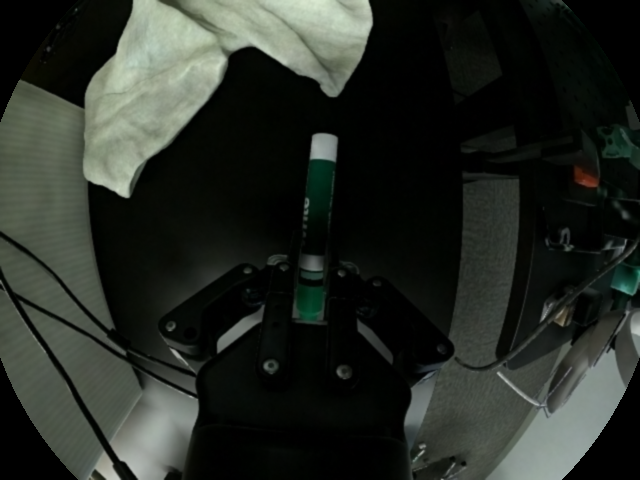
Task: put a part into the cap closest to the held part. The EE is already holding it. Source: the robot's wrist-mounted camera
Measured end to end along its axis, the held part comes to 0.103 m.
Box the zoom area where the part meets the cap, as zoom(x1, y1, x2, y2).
zoom(260, 200, 380, 320)
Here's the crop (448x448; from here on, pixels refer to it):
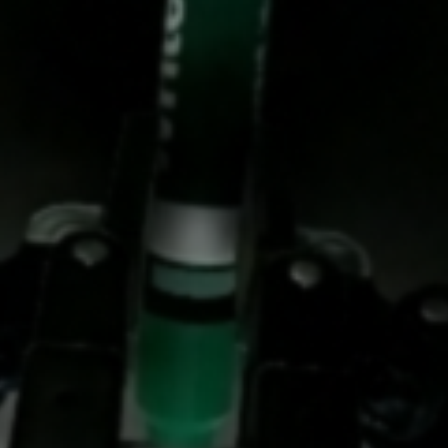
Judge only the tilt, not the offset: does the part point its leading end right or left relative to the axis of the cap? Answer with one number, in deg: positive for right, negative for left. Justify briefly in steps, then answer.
Leading end at [190, 302]
50 mm back along its center line: [215, 42]
If it were straight, that would be at [212, 42]
The difference has a component of 2.9 px right
At about 5.43 px/mm, that's 2.9 / 5.43 = 0.5 mm
Its back end leans asin(0.5 / 50) = 1° that way, so its leading end points left
Final answer: -1
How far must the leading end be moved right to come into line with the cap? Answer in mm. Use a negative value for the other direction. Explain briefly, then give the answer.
Leading end at [190, 302], cap at [191, 306]
Gap along the axis ≈ 1.2 mm
Pushed straight in, it lands at [190, 307]
Its miss has a component of 1.3 px left
Scale that way ≈ 5.15 px/mm
Offset = 1.3 / 5.15 = 0.3 mm
Final answer: 0.3
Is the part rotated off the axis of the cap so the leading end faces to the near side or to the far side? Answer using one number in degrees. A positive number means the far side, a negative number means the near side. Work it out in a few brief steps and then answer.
If it were straight, the part would be seen about 72° from end-on
It's seen about 72° from end-on
Its back end leans 72 - 72 = 0°
Final answer: 0
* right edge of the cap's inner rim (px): [236, 309]
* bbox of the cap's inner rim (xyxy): [147, 292, 235, 321]
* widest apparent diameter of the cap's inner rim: 88 px
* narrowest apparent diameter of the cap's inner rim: 28 px
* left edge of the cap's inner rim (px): [147, 302]
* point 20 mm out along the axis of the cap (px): [200, 206]
